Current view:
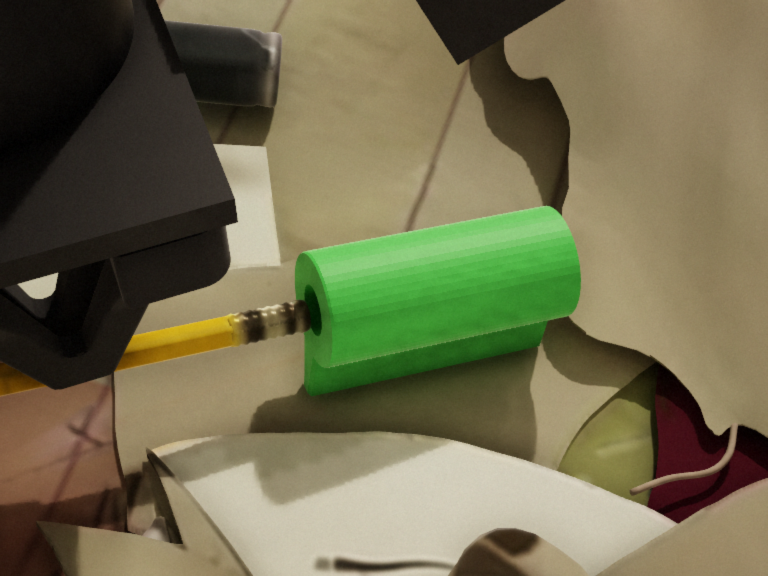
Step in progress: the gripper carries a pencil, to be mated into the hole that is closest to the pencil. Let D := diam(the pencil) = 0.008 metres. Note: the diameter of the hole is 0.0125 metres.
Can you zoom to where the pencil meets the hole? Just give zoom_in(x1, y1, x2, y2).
zoom_in(180, 230, 350, 400)
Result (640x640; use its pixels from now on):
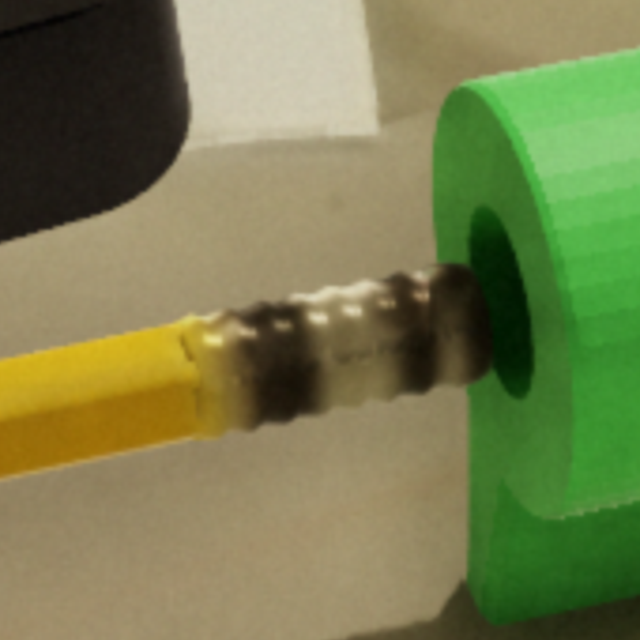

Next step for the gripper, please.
It's lined up and straight, so push it straight in.
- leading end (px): x=475, y=319
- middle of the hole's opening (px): x=500, y=302
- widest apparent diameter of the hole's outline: 201 px
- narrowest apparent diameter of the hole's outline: 52 px
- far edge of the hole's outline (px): x=475, y=307
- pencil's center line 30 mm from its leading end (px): x=9, y=419
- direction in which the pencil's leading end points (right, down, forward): [0.93, -0.20, 0.31]
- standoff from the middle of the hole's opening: 1 mm
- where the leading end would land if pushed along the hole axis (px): x=497, y=315
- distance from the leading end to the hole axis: 2 mm
